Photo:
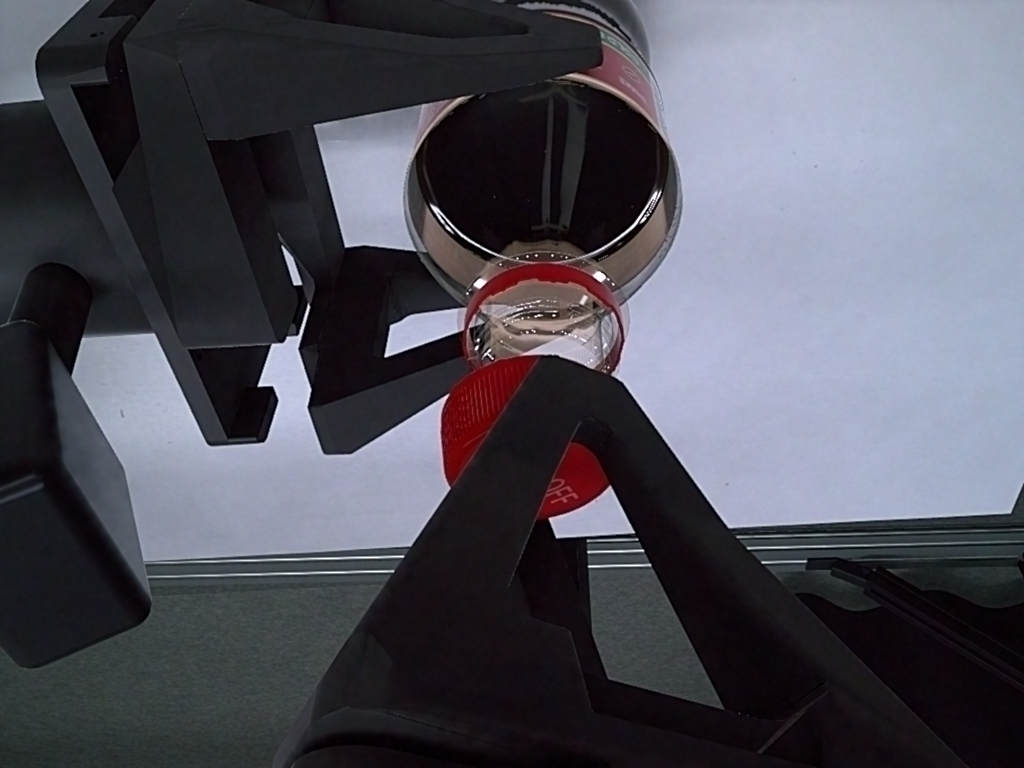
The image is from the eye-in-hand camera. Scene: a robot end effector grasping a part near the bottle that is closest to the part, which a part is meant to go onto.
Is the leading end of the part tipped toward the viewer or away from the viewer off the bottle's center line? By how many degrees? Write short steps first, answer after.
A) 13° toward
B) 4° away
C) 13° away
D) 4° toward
Leading end at (527, 414)
10 mm back along its center line: (534, 460)
If it were straight, that would be at (527, 457)
The difference has a component of 2.8 px away from the viewer
At about 4.19 px/mm, that's 2.8 / 4.19 = 0.7 mm
Its rear end leans asin(0.7 / 10) = 4° that way, so its leading end points toward the viewer
=> D
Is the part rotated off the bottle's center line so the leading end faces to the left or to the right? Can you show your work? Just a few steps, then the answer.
Leading end at (527, 414)
10 mm back along its center line: (534, 460)
If it were straight, that would be at (527, 457)
The difference has a component of 6.8 px to the right
At about 6.14 px/mm, that's 6.8 / 6.14 = 1.1 mm
Its rear end leans asin(1.1 / 10) = 6° that way, so its leading end points to the left
=> Left
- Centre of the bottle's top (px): (543, 384)
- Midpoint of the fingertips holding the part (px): (537, 431)
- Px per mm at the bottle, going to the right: 5.7
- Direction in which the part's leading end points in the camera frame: [-0.09, -0.72, 0.69]
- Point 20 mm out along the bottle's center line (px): (545, 468)
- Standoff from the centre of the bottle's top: 7.0 mm
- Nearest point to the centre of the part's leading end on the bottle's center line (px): (544, 412)
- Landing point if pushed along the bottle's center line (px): (527, 387)
